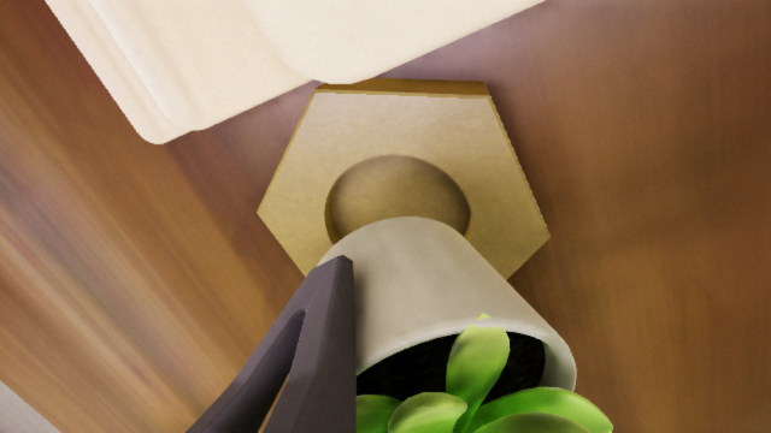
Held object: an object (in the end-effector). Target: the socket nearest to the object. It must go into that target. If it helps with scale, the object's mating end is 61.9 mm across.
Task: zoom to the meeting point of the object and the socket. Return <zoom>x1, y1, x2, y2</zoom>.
<zoom>220, 3, 650, 433</zoom>
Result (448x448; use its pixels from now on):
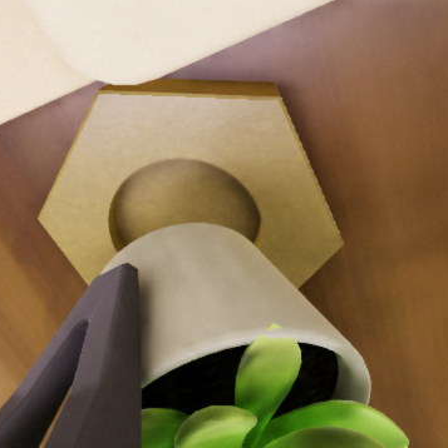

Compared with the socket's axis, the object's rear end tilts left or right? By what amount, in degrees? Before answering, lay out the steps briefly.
Leading end at (180, 295)
30 mm back along its center line: (206, 368)
If it were straight, that would be at (166, 365)
The difference has a component of 40.1 px right
At about 3.68 px/mm, that's 40.1 / 3.68 = 10.9 mm
Its rear end leans asin(10.9 / 30) = 21° that way, so its leading end points left
Answer: 21° right

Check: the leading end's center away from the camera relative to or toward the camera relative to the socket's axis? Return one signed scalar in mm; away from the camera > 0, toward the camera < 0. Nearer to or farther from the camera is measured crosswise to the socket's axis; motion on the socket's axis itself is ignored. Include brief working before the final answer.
Leading end at (180, 295), socket at (183, 231)
Gap along the axis ≈ 44.3 mm
Pushed straight in, it lands at (194, 230)
Its miss has a component of 3.4 px toward the camera
Scale that way ≈ 1.98 px/mm
Offset = 3.4 / 1.98 = 1.7 mm
Answer: -1.7
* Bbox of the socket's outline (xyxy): [108, 158, 261, 292]
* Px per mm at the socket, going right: 2.3
